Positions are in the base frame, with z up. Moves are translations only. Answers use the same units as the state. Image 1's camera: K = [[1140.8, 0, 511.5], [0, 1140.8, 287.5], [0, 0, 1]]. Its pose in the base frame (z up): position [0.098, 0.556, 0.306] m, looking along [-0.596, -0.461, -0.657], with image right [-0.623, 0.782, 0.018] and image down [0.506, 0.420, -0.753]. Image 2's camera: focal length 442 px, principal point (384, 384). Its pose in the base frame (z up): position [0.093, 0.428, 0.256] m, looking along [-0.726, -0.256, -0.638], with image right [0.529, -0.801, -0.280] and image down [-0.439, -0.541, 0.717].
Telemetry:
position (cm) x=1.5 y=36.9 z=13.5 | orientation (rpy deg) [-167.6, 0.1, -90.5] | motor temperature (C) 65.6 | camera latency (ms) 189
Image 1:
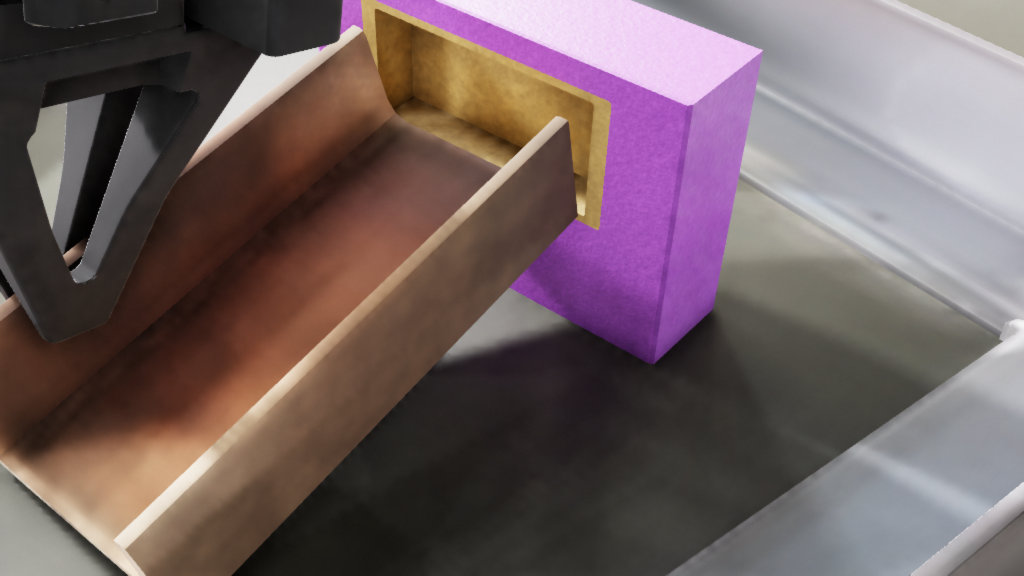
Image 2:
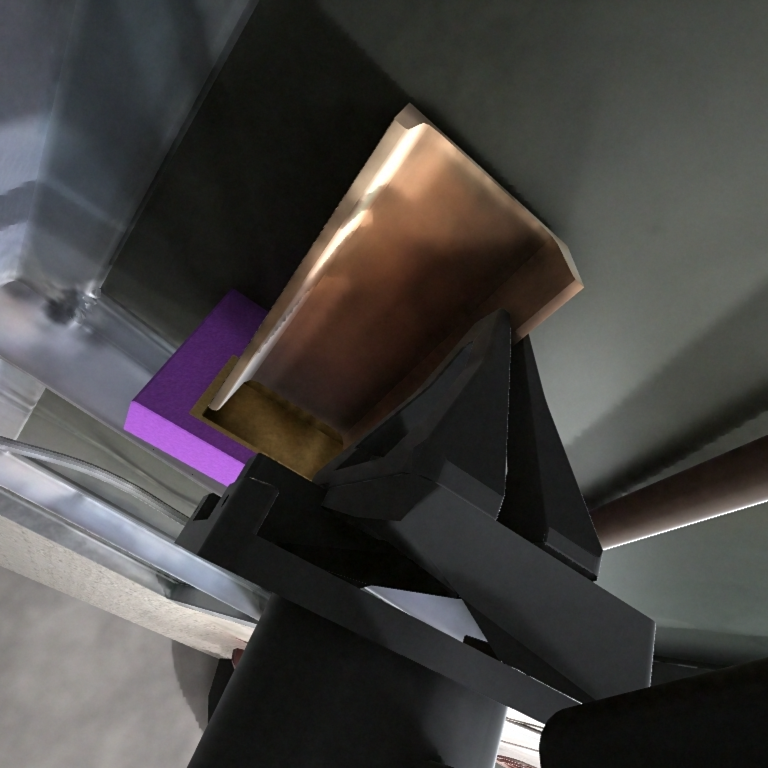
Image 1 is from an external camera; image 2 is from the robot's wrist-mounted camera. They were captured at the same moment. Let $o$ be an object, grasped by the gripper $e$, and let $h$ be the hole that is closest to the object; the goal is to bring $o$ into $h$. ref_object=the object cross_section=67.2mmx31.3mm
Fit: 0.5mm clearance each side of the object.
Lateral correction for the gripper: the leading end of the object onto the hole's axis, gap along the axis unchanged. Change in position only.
x=0.0 y=0.0 z=0.0
